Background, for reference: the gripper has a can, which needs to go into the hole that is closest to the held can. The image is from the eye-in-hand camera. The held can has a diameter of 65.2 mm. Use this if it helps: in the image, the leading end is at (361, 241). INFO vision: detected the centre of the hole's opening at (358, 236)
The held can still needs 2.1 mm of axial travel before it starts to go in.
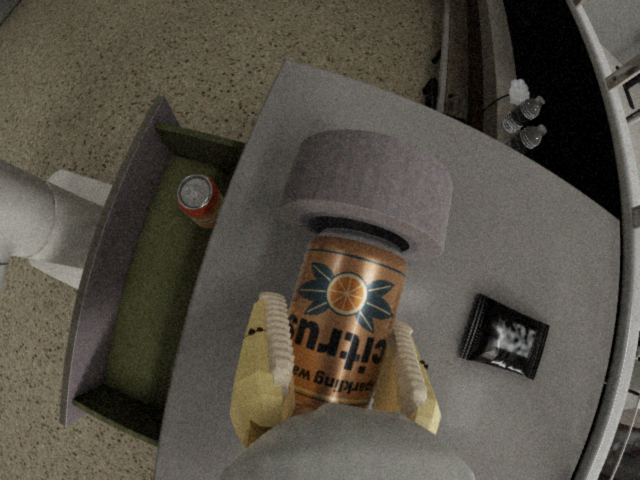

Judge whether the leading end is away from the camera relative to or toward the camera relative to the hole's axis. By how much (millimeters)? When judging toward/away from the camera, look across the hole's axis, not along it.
Can't tell exactly from this view: somewhere between 1 mm away and 13 mm away. I'd look again from closer, or from another side.

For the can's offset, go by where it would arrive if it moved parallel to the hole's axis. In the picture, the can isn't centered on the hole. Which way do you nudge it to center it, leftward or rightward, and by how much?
Leftward, 3 mm

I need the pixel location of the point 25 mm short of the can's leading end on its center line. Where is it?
(351, 279)

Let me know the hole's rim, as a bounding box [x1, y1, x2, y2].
[308, 216, 409, 252]

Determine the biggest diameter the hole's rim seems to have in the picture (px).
104 px

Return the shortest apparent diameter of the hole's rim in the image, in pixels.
26 px

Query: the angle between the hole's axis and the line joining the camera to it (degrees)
76°

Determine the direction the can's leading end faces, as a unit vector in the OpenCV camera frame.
[0.27, -0.94, 0.19]

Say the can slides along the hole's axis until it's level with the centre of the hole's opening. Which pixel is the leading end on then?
(362, 238)

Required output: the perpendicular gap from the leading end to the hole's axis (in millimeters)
5 mm
